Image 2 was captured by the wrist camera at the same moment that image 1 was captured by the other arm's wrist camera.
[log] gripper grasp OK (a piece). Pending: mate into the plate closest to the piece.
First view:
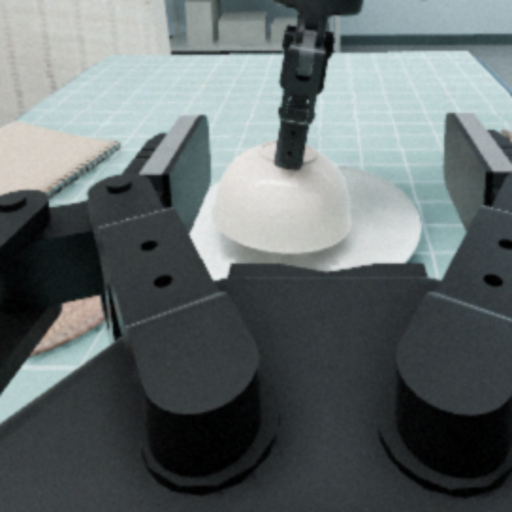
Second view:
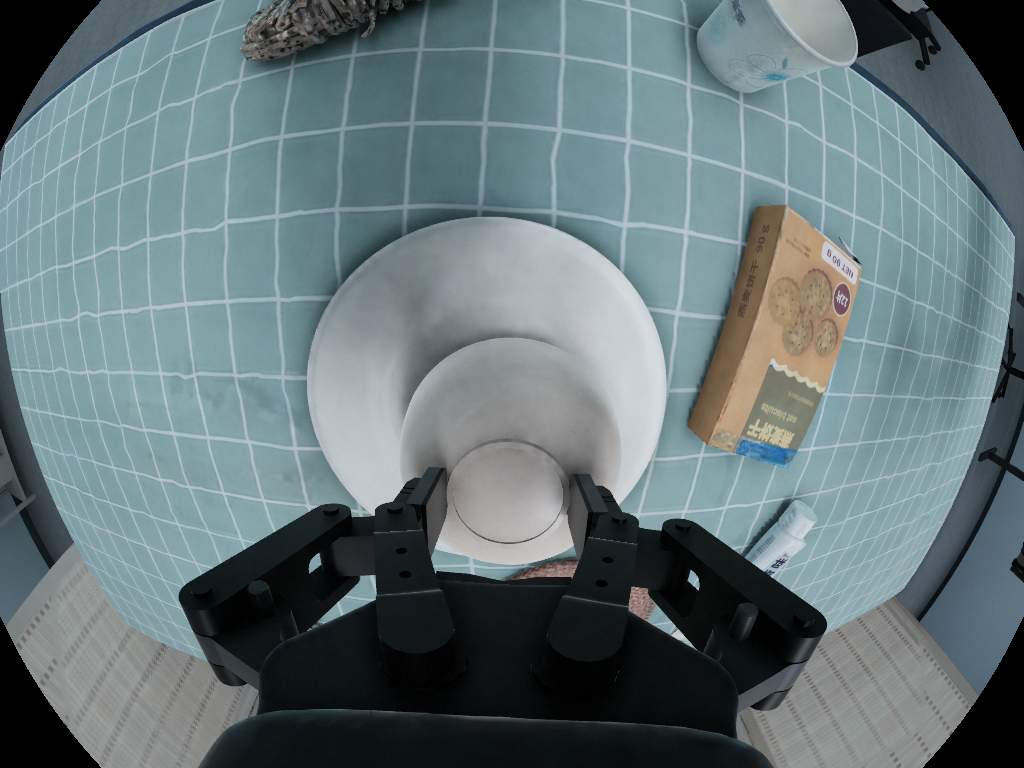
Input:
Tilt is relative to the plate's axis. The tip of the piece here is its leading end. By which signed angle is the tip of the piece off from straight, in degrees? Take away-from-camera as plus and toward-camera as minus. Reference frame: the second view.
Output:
+7°
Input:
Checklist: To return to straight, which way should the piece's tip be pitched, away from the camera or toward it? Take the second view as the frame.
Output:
The tip should be pitched 7° toward the camera.
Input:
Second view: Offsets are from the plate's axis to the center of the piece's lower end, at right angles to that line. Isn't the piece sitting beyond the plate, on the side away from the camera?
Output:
Yes
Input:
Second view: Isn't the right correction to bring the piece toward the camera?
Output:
Yes
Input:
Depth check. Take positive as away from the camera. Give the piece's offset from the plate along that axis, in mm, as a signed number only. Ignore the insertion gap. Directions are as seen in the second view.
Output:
+16.9
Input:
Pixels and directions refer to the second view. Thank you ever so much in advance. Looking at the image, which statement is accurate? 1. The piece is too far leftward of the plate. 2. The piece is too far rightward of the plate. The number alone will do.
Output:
2
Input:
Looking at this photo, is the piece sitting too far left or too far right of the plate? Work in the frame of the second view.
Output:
It's sitting too far right.
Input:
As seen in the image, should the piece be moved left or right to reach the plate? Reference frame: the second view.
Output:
Left
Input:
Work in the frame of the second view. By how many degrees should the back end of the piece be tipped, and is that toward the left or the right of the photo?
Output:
4°, toward the right.
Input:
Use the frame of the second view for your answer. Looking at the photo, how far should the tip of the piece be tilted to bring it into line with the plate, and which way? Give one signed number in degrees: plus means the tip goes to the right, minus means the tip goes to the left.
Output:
-4°
